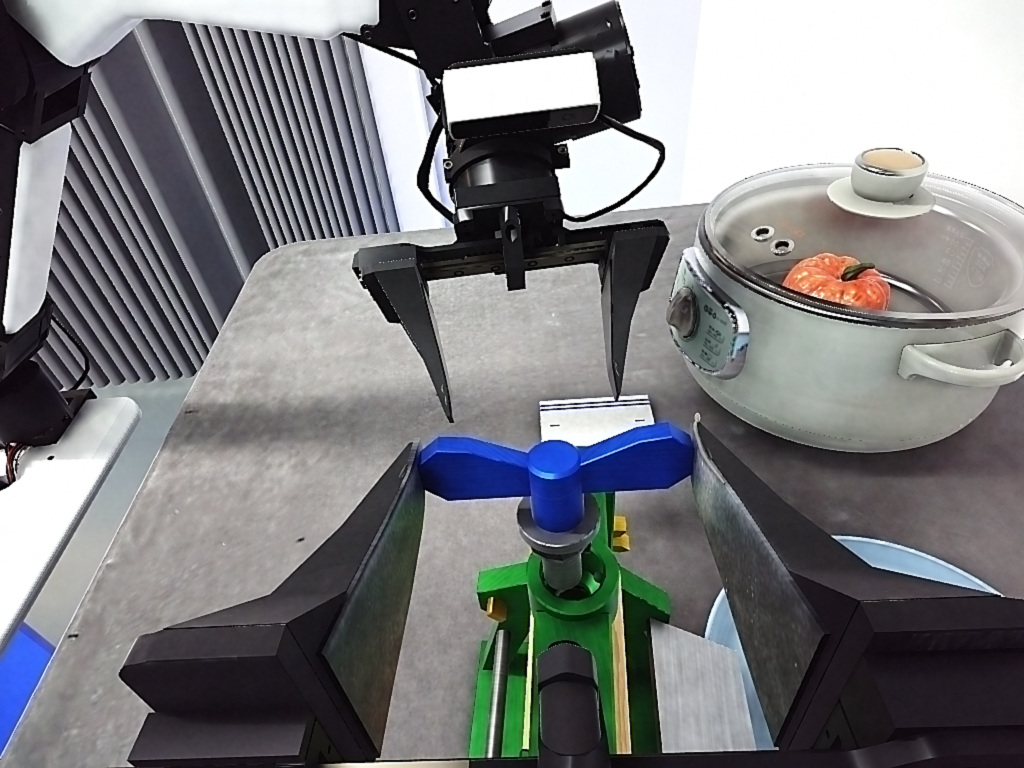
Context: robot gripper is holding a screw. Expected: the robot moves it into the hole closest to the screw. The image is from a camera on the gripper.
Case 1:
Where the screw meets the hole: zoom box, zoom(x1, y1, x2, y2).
zoom(480, 490, 660, 670)
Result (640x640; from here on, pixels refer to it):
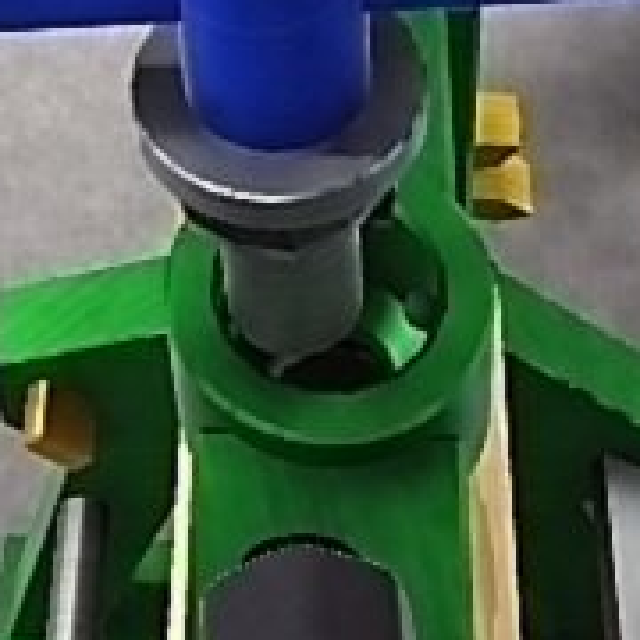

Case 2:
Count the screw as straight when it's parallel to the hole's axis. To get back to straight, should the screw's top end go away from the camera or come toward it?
Toward

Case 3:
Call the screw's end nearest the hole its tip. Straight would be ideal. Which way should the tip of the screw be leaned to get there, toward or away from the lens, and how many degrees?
Away from the lens, 5°

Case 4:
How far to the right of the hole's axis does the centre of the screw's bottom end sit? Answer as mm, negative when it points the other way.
-3

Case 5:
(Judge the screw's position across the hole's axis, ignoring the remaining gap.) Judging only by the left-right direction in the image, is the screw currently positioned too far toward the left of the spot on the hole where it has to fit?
Yes

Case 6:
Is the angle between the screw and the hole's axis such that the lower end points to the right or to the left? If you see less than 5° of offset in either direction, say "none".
none

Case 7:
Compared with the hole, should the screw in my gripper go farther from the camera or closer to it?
It should go farther from the camera.
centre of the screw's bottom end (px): x=295, y=307
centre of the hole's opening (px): x=327, y=284
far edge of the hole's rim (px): x=323, y=187
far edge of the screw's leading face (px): x=293, y=251
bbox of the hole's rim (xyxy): [217, 190, 439, 387]
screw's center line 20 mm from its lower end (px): x=283, y=161
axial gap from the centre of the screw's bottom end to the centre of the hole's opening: 1 mm
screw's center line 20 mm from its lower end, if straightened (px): x=288, y=179
